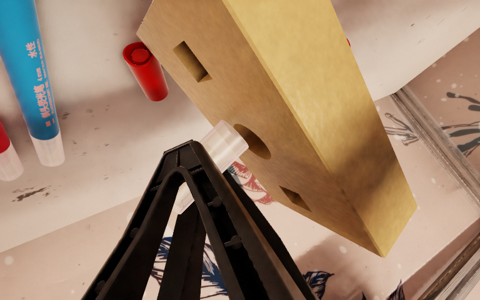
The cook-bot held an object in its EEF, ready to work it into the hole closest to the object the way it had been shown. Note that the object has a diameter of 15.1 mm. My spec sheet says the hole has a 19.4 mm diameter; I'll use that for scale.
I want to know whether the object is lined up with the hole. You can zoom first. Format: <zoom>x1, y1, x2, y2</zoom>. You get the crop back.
<zoom>170, 70, 340, 240</zoom>
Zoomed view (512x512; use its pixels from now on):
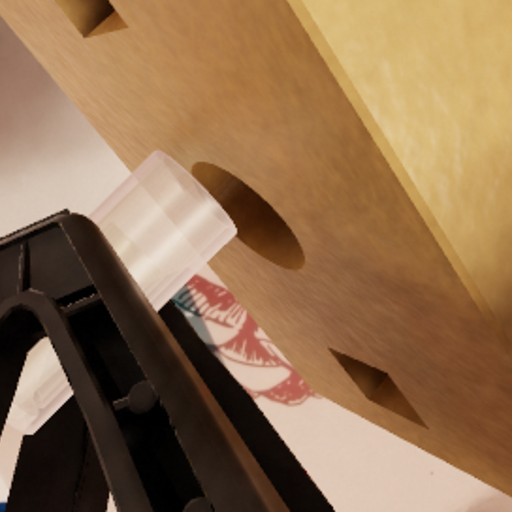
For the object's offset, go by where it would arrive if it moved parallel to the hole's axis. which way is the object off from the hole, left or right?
left
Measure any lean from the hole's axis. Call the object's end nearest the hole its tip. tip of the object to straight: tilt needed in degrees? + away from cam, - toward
+9°
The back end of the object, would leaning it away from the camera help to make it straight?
No
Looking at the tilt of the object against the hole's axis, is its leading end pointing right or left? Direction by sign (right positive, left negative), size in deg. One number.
1
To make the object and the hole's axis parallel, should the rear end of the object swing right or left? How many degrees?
1° right
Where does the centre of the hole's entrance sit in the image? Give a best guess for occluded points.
(246, 217)
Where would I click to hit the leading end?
(196, 191)
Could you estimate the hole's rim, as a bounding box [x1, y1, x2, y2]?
[191, 161, 305, 270]
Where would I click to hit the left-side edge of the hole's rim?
(192, 165)
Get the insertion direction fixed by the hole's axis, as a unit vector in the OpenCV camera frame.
[0.67, -0.70, 0.25]
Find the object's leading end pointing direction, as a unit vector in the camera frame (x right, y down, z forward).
[0.70, -0.70, 0.10]
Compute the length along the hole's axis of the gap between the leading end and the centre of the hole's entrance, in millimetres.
1.7
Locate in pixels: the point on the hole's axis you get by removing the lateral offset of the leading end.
(237, 226)
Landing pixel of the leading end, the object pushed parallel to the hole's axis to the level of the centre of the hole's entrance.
(205, 182)
